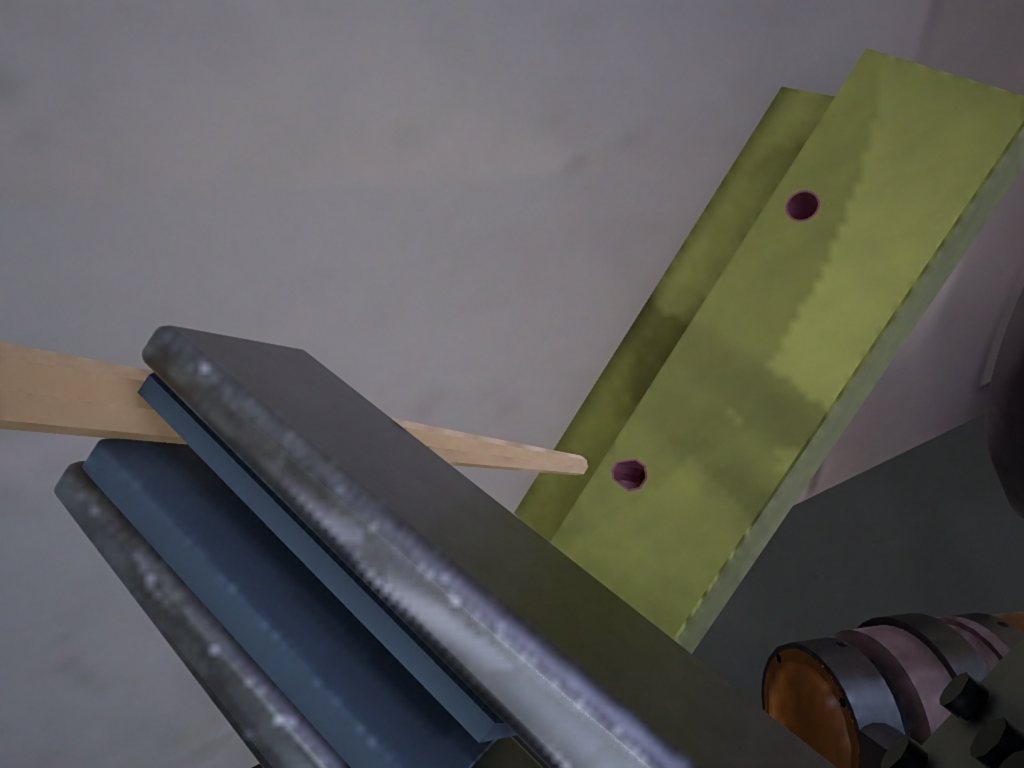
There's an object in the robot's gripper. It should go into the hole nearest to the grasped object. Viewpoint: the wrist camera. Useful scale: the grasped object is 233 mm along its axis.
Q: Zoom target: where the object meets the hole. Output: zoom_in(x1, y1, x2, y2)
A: zoom_in(490, 400, 650, 560)
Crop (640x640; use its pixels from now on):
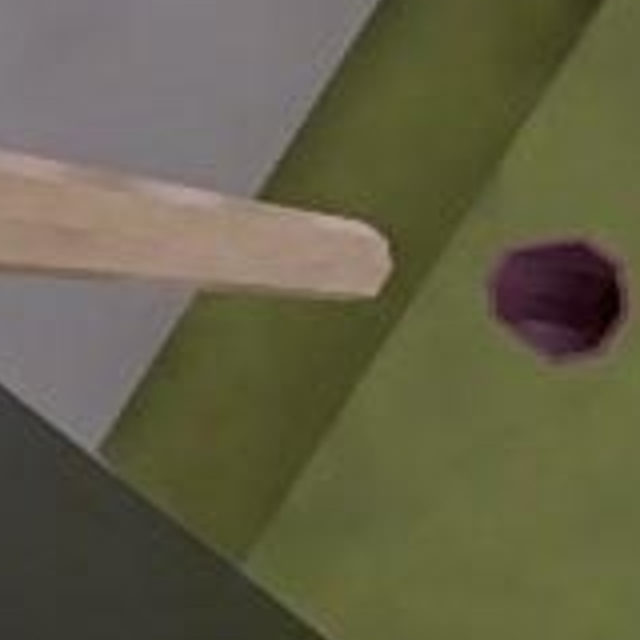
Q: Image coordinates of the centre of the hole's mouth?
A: (558, 292)
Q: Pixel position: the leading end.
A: (348, 256)
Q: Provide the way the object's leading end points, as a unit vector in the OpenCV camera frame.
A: [0.43, 0.14, 0.89]
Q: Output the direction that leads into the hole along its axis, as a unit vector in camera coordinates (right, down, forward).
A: [0.49, 0.18, 0.85]
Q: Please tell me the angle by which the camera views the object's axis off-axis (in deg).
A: 21.1°
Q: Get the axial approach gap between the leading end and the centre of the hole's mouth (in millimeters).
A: 20.4 mm
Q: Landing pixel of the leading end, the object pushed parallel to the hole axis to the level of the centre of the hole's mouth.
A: (484, 284)
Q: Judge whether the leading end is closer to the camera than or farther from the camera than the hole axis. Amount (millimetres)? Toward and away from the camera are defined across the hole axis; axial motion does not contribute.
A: farther, 5.0 mm
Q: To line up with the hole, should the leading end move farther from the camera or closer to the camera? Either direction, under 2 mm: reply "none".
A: closer
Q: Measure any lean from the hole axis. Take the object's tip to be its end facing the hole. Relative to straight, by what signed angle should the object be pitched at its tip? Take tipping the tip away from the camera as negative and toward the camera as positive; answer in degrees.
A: +4.3°
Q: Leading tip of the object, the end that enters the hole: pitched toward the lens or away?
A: Away
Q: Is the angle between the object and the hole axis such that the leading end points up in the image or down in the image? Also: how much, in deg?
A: up, 1.4°
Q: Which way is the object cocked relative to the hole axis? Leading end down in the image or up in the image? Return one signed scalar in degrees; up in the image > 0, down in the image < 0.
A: +1.4
